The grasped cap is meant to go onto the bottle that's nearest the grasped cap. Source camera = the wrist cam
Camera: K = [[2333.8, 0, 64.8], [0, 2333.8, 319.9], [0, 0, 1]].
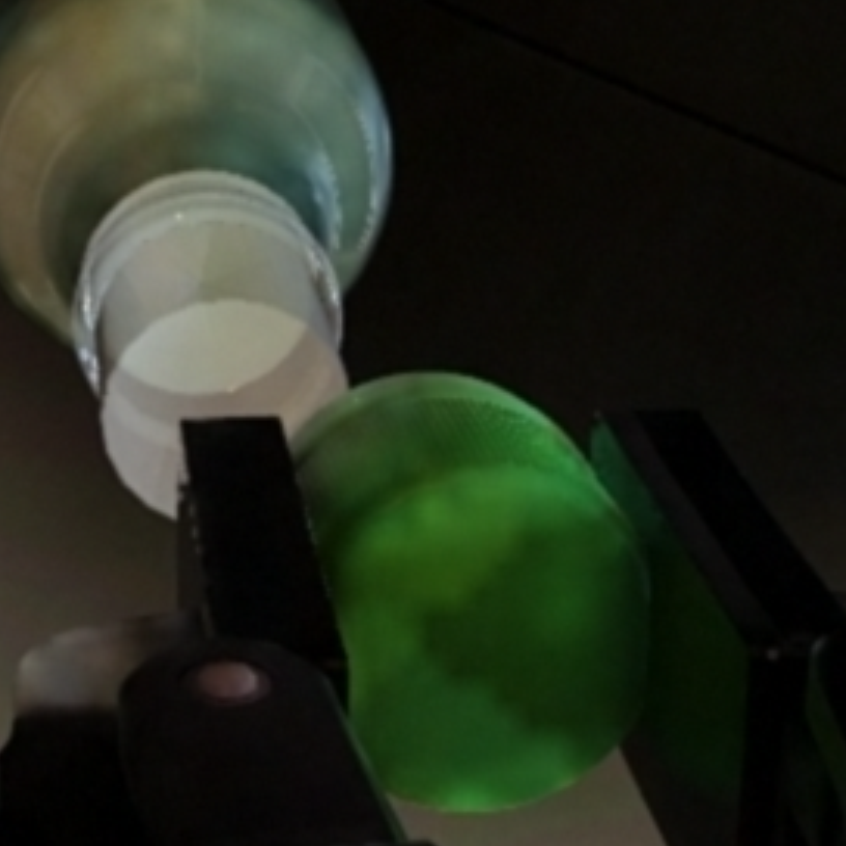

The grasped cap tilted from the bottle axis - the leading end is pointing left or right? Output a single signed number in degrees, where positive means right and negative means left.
-3

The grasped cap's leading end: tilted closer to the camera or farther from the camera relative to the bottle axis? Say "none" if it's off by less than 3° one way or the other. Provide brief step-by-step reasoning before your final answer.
Leading end at [420, 531]
20 mm back along its center line: [471, 630]
If it were straight, that would be at [465, 663]
The difference has a component of 29.9 px closer to the camera
At about 13.03 px/mm, that's 29.9 / 13.03 = 2.3 mm
Its back end leans asin(2.3 / 20) = 7° that way, so its leading end points farther from the camera
Final answer: Farther

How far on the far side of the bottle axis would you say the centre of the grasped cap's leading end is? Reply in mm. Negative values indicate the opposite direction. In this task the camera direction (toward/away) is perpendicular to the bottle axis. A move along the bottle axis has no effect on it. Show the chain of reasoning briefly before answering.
Leading end at [420, 531], bottle at [225, 416]
Gap along the axis ≈ 21.0 mm
Pushed straight on, it lands at [381, 419]
Its miss has a component of 41.9 px farther from the camera
Scale that way ≈ 10.93 px/mm
Offset = 41.9 / 10.93 = 3.8 mm
Final answer: 3.8

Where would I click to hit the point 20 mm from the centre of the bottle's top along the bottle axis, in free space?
[245, 522]

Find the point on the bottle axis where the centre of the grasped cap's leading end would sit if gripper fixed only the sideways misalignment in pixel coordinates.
[247, 528]
